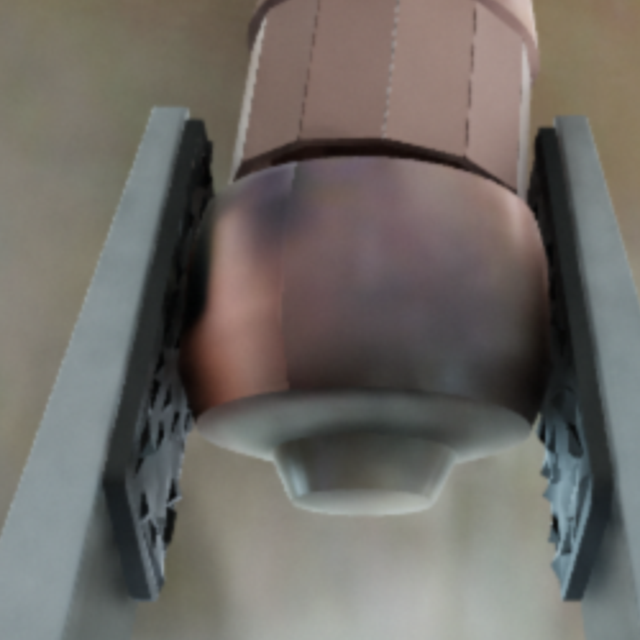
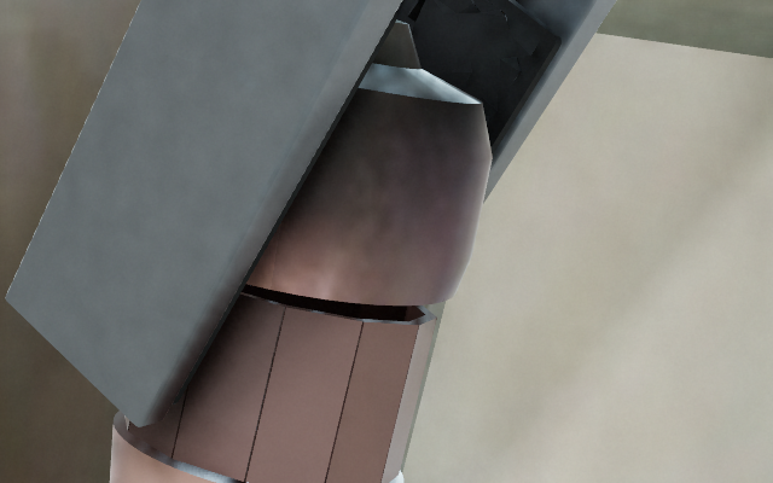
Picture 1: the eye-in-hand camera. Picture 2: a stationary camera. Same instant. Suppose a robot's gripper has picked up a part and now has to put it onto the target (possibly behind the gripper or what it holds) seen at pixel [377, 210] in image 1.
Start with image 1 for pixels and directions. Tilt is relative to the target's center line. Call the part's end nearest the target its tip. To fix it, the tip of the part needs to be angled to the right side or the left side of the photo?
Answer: It needs to be angled to the right side.

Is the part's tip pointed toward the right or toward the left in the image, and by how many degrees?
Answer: Toward the left, 4°
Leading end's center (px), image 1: [371, 234]
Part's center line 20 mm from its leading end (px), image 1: [365, 404]
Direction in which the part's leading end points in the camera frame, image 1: [0.00, -0.90, 0.43]
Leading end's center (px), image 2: [301, 260]
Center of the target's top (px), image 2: [297, 284]
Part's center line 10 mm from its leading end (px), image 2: [316, 180]
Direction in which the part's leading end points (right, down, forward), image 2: [-0.19, 0.97, 0.17]
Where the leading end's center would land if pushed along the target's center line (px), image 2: [296, 283]
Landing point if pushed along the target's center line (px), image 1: [373, 212]
